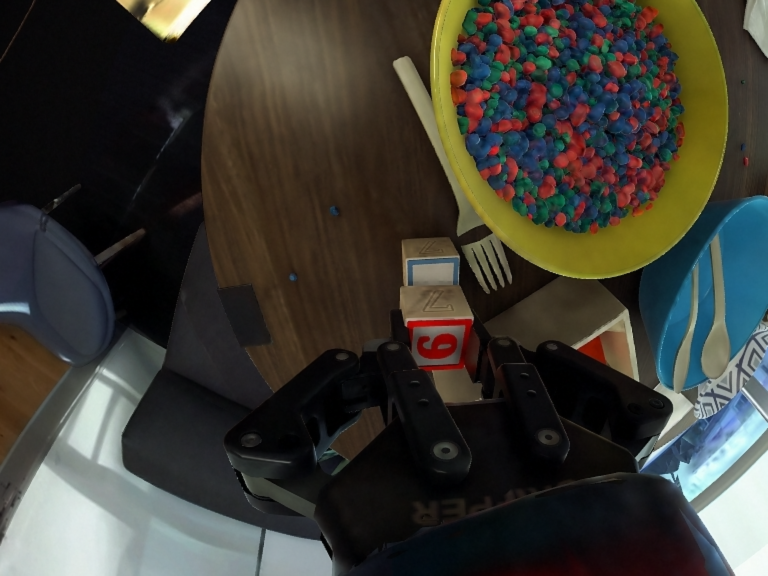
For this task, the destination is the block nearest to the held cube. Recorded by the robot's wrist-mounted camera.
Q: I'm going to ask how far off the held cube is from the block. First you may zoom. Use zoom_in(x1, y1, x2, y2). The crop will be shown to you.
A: zoom_in(350, 180, 510, 340)
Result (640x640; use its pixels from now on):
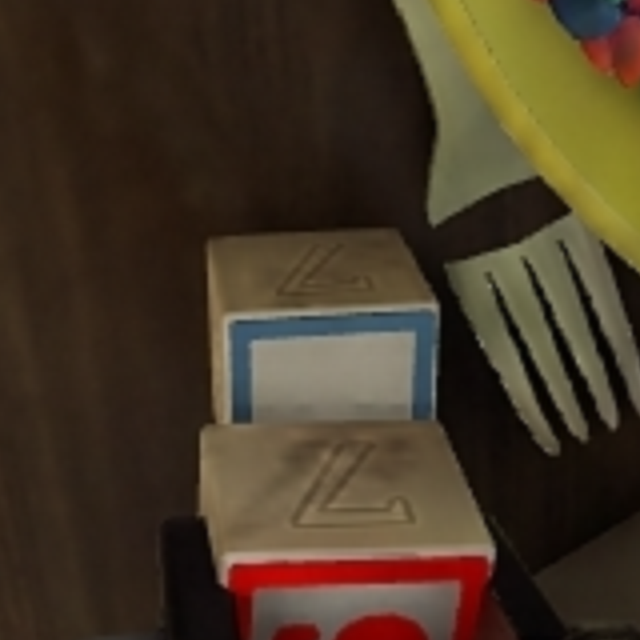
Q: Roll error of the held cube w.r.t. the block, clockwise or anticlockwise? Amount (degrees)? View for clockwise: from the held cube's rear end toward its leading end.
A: 3° clockwise
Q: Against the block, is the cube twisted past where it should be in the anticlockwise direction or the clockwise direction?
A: clockwise
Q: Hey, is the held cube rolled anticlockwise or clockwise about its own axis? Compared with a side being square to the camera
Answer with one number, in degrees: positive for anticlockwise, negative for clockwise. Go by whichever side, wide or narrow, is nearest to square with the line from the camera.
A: -16
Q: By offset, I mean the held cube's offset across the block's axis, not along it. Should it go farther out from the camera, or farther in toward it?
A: Farther in toward the camera, 4.5 mm.
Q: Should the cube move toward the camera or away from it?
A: toward
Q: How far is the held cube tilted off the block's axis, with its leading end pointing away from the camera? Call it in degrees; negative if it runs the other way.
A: 0
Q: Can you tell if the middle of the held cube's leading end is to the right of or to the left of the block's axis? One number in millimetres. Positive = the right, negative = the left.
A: -6.9
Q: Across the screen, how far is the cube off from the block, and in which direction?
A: 6.9 mm to the left
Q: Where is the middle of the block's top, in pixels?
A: (333, 410)
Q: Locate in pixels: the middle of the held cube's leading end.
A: (313, 521)
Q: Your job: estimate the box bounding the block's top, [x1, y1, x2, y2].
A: [228, 310, 437, 505]
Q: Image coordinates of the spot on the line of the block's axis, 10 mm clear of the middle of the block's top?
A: (345, 446)
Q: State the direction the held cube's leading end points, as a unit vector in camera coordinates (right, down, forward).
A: [-0.03, -0.49, 0.87]
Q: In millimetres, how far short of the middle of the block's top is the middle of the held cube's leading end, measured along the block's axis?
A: 18.0 mm
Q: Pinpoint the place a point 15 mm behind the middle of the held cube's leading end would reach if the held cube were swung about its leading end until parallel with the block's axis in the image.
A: (331, 588)
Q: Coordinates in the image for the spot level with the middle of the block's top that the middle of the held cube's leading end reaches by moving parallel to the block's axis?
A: (294, 451)
